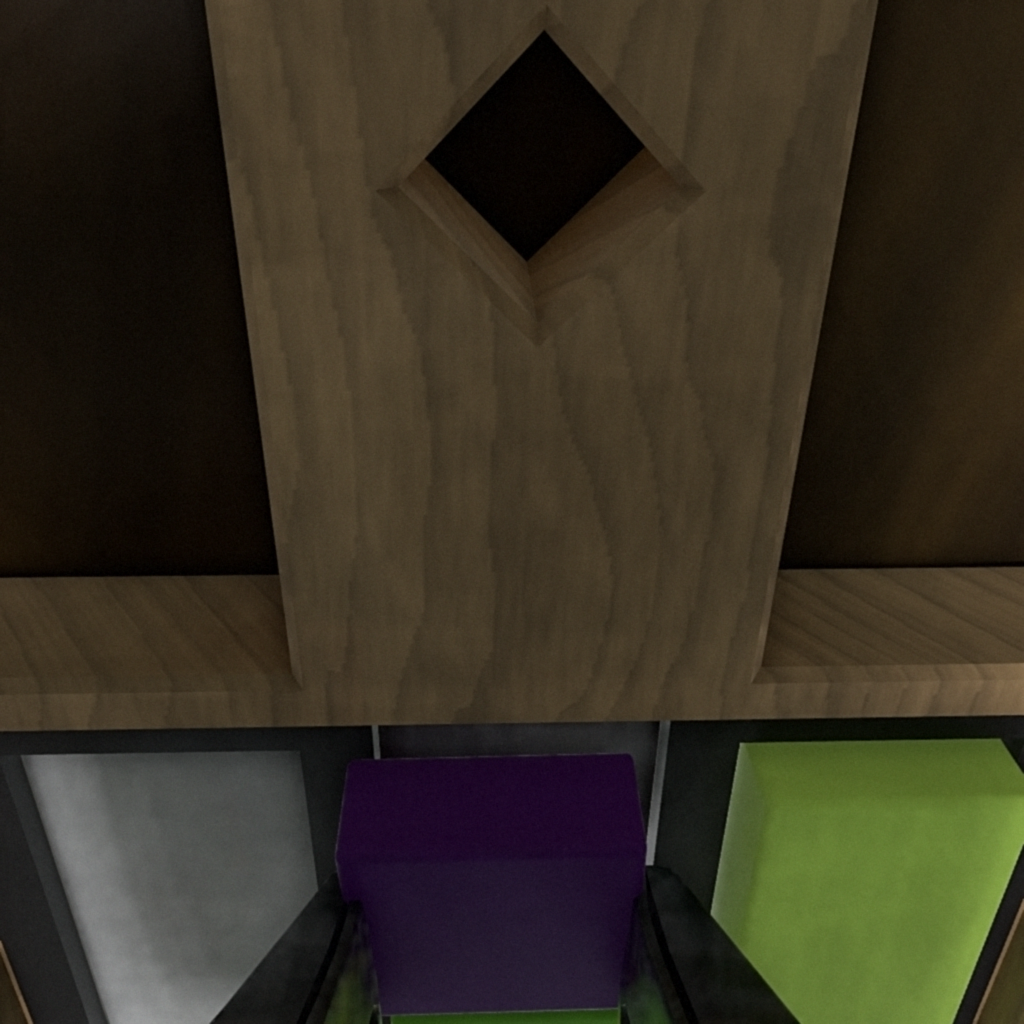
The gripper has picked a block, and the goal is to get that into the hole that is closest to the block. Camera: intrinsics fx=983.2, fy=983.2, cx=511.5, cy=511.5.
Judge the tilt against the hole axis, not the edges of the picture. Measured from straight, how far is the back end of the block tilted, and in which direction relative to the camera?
6°, away from the camera

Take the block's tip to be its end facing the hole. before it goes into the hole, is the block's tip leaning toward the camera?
yes

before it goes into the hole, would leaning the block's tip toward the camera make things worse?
yes

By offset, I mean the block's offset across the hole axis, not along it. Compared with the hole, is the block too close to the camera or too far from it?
Too close

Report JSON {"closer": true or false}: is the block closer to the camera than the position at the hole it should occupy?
{"closer": true}

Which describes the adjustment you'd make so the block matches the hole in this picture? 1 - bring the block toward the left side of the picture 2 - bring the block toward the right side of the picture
2

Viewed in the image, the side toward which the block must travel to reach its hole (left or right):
Right
